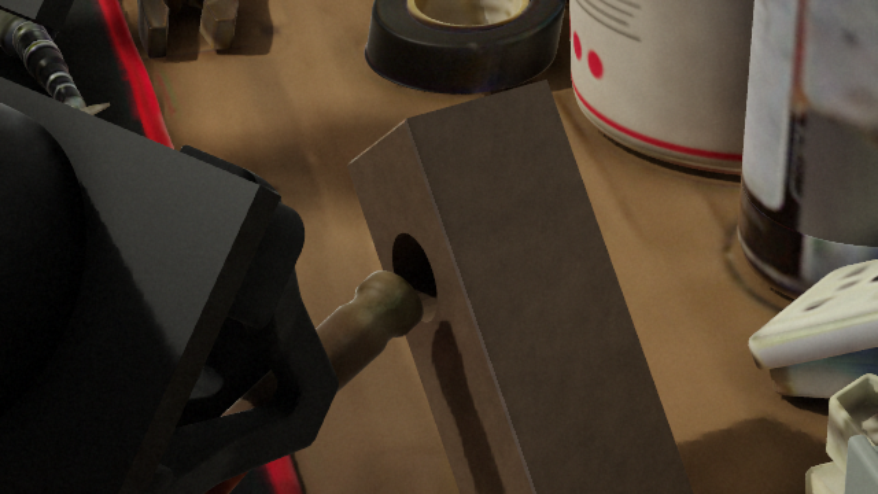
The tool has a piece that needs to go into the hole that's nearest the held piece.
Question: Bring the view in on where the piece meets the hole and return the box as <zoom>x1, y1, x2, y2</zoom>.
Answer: <zoom>260, 130, 530, 400</zoom>
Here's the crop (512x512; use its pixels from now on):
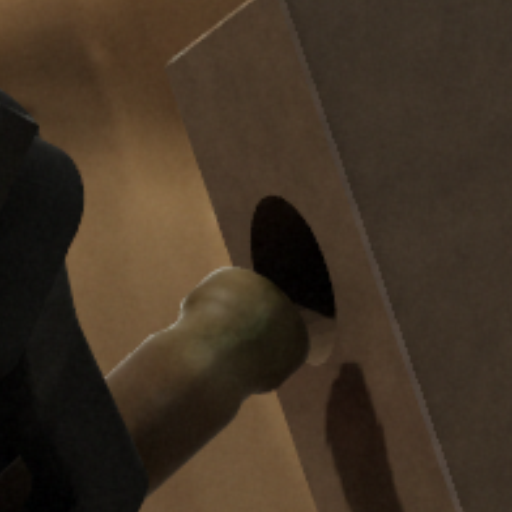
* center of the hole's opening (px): [292, 280]
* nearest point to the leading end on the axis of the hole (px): [243, 295]
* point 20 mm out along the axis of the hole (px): [126, 331]
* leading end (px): [262, 313]
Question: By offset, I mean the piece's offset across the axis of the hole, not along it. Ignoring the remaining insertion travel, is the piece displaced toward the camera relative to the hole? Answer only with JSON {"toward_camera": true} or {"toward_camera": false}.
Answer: {"toward_camera": true}
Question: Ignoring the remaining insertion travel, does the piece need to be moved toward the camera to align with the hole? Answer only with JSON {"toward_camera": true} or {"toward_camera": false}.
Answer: {"toward_camera": false}
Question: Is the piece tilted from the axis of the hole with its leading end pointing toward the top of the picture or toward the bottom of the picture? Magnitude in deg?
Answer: 22.8° up
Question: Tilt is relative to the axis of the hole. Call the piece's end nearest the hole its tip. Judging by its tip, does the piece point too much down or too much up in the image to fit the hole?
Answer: up
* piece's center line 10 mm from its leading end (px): [206, 369]
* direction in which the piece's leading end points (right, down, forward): [0.58, -0.58, 0.57]
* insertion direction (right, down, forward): [0.88, -0.27, 0.39]
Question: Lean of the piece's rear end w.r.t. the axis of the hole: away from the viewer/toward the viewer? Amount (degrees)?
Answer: 14.9° toward
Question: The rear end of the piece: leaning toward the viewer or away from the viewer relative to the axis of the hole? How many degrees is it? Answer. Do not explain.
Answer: 14.9° toward
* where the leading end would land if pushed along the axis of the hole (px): [311, 298]
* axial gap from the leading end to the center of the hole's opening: 5.9 mm
